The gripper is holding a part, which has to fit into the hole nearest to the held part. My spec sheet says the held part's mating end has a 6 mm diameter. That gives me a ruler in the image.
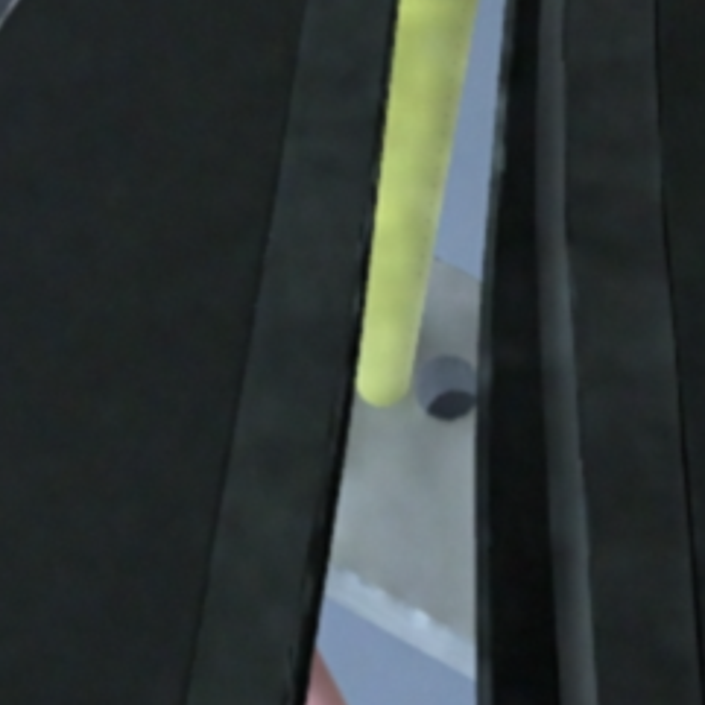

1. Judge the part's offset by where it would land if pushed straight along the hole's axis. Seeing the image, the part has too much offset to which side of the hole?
The left
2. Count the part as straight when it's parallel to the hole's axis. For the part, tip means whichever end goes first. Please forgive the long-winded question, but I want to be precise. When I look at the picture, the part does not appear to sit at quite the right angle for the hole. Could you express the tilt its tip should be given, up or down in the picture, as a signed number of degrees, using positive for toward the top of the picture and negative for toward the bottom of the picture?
-2.6°
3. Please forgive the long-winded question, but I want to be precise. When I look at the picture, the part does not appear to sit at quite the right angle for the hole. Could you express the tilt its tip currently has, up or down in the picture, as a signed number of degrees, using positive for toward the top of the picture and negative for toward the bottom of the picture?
+2.6°
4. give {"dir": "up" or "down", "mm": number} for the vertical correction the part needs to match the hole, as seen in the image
{"dir": "down", "mm": 0.7}
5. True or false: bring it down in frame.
True
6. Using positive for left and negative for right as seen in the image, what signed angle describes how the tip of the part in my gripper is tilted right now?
6.1°
